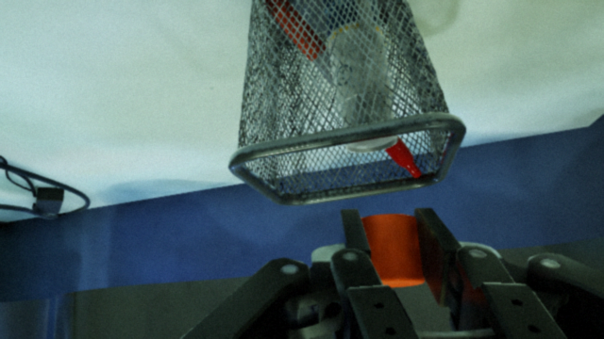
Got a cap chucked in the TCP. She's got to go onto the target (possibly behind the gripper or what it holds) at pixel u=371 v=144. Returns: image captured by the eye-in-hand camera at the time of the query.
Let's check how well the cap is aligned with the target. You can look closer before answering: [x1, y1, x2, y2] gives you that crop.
[310, 80, 560, 330]
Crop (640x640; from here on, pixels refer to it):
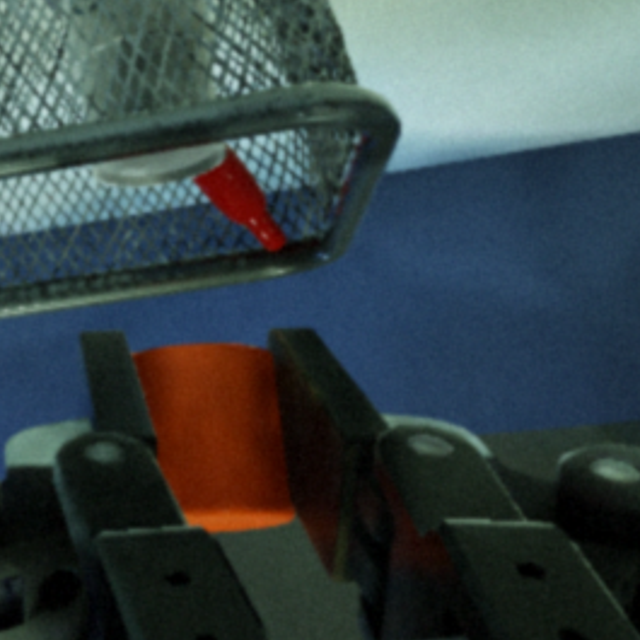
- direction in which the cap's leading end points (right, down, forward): [-0.02, -0.93, 0.37]
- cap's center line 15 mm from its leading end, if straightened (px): [205, 458]
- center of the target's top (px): [158, 165]
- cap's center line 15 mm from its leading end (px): [199, 457]
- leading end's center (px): [190, 364]
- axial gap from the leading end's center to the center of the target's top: 36.0 mm
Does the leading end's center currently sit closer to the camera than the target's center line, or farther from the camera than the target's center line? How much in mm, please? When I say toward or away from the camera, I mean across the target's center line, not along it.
3.8 mm closer
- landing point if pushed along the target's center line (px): [157, 158]
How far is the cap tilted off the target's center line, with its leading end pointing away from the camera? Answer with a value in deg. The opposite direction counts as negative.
+5
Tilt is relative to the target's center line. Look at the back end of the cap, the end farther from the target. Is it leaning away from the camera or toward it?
Toward it
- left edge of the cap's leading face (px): [107, 370]
